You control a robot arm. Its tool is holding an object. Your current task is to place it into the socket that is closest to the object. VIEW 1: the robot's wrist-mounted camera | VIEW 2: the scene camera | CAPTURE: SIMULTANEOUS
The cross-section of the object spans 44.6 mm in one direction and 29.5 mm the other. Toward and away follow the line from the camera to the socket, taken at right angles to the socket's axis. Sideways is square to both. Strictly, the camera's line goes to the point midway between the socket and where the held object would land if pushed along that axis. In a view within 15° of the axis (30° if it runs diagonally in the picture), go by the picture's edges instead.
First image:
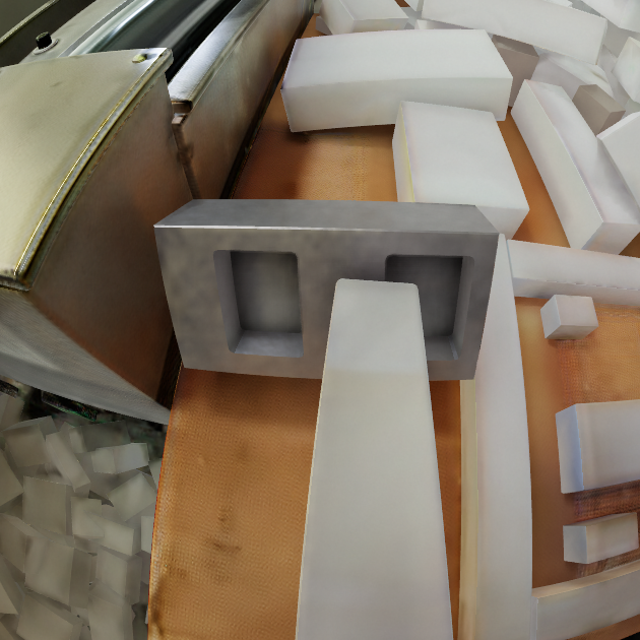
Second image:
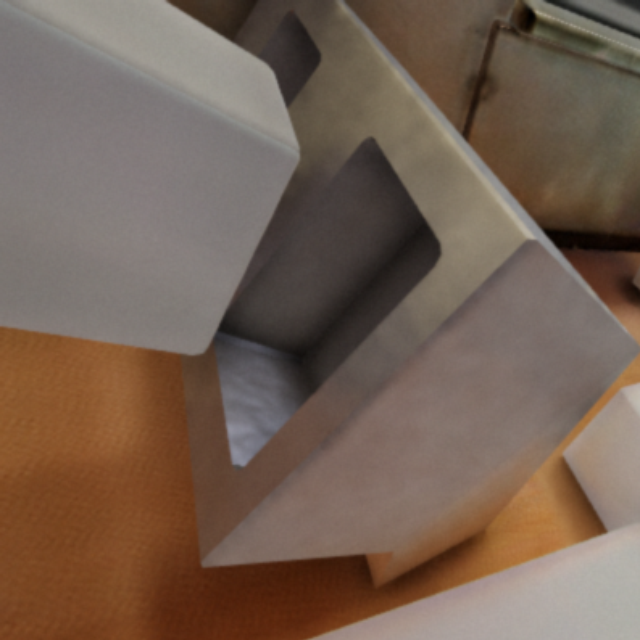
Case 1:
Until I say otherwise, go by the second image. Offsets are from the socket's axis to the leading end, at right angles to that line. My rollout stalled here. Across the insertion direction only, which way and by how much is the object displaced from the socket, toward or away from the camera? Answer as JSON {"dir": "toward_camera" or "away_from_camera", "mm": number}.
{"dir": "away_from_camera", "mm": 20.2}
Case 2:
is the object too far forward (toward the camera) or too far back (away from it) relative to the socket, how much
too far back, 20.2 mm
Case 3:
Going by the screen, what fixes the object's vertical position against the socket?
Bring it lower
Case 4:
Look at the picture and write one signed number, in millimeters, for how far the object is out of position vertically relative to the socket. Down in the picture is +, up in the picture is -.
-7.7 mm
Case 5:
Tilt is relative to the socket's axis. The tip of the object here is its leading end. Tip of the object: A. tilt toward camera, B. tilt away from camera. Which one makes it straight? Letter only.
B
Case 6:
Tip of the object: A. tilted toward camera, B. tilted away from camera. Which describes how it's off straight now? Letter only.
A
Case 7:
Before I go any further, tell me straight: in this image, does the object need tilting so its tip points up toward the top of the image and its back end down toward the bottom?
No
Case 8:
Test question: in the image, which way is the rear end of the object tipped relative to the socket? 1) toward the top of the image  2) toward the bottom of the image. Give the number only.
2
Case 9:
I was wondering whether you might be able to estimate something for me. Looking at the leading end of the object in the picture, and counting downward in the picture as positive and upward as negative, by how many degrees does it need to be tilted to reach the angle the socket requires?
+9°
